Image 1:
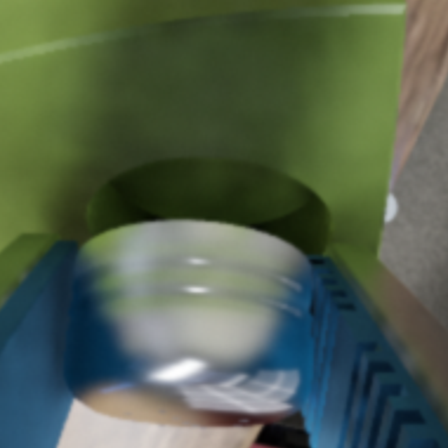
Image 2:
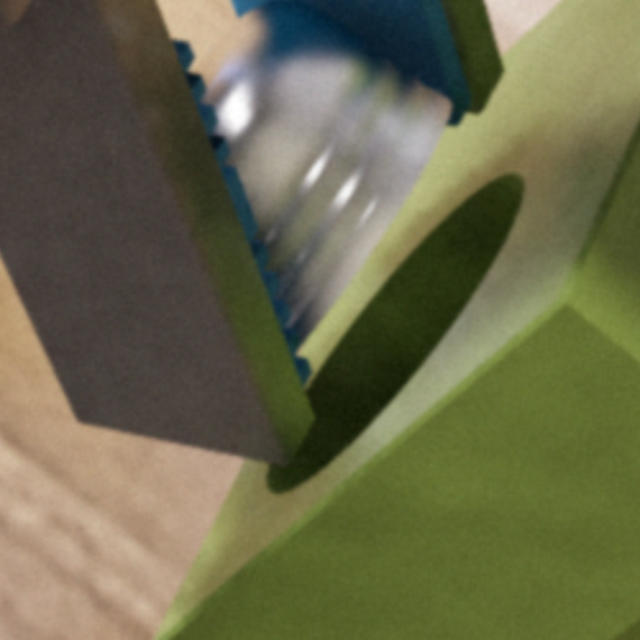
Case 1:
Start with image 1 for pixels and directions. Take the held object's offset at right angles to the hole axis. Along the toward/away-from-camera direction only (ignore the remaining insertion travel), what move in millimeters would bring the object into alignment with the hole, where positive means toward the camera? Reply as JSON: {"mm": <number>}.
{"mm": -3.4}
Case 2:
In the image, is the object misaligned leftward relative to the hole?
Yes
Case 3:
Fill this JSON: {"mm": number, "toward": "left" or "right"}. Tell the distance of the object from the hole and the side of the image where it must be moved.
{"mm": 2.0, "toward": "right"}
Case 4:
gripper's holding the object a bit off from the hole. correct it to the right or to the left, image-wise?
to the right
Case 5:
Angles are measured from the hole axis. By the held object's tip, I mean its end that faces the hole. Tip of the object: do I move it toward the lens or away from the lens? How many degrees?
Away from the lens, 5°
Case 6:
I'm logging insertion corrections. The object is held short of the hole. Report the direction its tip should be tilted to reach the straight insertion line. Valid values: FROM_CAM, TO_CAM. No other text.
FROM_CAM
